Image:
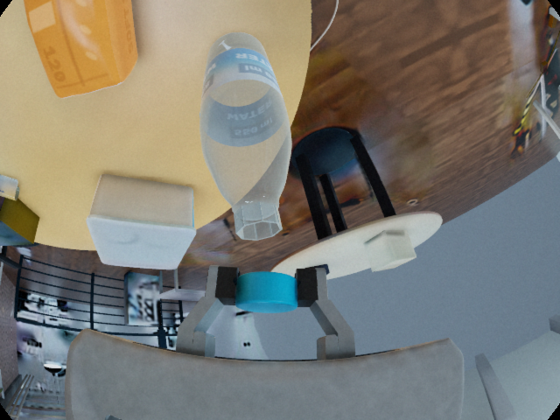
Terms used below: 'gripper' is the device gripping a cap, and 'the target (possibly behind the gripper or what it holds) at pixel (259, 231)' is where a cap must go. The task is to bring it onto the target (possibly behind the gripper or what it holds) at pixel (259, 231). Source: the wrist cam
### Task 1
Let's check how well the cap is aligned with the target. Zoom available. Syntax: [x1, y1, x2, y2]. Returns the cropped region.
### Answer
[180, 220, 330, 370]
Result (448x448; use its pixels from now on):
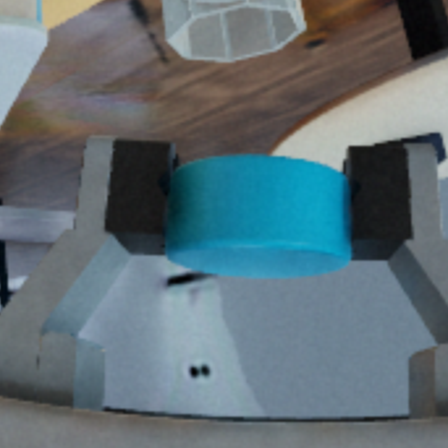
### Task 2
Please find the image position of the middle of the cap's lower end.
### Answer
[260, 180]
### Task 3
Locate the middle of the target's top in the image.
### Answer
[237, 34]
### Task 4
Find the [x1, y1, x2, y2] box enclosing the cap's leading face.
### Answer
[170, 151, 350, 204]
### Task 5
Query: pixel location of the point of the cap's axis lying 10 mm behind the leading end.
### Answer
[258, 236]
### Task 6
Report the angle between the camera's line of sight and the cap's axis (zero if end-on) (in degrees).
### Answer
73.0
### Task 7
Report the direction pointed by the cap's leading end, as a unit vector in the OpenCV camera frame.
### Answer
[0.01, -0.83, 0.56]
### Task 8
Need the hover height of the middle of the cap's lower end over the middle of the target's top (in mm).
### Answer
26
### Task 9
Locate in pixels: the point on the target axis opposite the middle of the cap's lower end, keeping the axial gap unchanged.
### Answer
[261, 175]
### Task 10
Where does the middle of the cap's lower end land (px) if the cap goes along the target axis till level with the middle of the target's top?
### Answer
[236, 44]
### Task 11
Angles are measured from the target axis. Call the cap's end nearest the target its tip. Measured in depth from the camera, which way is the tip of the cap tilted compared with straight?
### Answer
Away from the camera
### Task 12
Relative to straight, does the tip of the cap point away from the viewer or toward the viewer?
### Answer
away
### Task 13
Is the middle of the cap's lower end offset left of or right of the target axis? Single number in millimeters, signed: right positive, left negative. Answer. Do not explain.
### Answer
0
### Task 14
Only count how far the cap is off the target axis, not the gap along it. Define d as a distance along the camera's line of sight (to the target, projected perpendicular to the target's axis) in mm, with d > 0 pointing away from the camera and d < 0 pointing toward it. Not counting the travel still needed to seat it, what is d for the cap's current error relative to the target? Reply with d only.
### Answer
4
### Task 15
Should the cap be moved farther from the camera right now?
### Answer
No
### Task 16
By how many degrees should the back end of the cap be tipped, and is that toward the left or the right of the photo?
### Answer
11.2°, toward the right.
